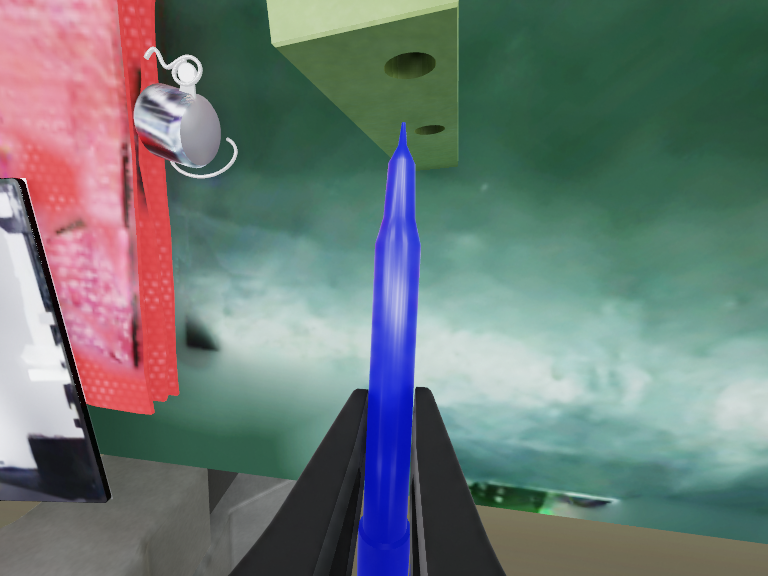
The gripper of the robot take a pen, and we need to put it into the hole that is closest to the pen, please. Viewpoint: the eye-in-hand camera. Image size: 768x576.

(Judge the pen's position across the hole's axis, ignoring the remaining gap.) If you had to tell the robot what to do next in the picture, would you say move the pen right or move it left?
I'd say move it right.
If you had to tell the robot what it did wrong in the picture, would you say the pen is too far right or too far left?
I'd say it's too far left.
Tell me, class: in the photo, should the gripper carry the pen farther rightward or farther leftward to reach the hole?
It should carry it farther rightward.
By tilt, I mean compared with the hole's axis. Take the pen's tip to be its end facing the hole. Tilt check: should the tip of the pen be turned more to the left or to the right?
left
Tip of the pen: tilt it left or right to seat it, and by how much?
Left by 5°
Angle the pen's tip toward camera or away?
toward
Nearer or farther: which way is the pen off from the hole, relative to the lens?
Nearer
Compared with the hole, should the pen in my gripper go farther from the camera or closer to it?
It should go farther from the camera.
